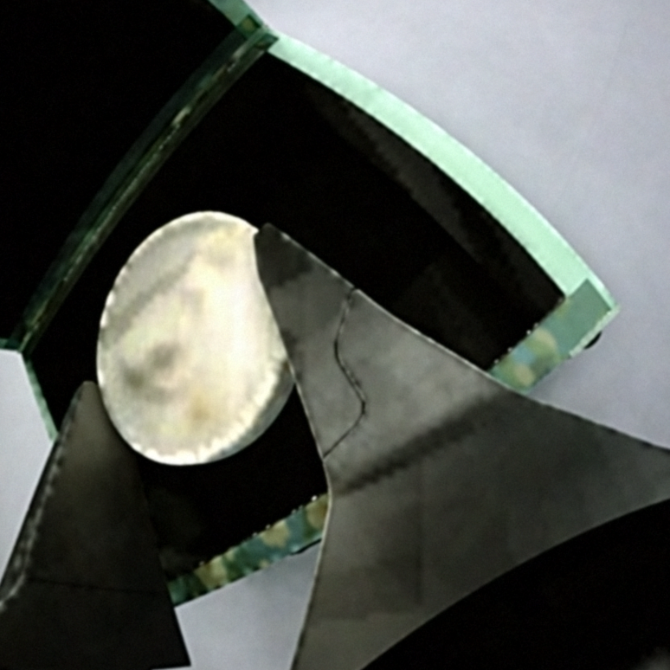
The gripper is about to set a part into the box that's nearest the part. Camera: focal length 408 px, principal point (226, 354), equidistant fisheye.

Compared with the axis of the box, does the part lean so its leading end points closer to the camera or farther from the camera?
Closer
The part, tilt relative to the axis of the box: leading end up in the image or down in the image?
Down
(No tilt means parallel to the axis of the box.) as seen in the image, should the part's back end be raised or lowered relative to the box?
it should be lowered.
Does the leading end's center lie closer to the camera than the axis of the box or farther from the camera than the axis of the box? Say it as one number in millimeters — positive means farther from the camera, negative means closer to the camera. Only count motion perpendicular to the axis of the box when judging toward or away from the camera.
-9
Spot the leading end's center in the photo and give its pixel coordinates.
(197, 339)
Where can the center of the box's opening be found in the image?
(191, 335)
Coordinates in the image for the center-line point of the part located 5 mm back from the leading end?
(183, 335)
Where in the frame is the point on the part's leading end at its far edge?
(125, 329)
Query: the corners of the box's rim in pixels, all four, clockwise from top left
(266, 51), (566, 297), (134, 597), (30, 355)
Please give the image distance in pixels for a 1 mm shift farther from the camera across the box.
2.9
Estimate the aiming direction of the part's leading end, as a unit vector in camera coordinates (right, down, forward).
[0.60, 0.15, 0.78]
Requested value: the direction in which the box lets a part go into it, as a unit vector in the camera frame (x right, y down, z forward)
[0.57, 0.05, 0.82]
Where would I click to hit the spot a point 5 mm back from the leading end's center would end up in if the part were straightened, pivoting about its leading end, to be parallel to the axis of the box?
(183, 337)
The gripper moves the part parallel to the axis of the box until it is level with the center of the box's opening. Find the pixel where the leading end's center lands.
(218, 342)
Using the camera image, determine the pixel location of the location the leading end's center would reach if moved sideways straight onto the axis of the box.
(169, 332)
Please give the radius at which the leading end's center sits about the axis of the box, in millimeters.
9
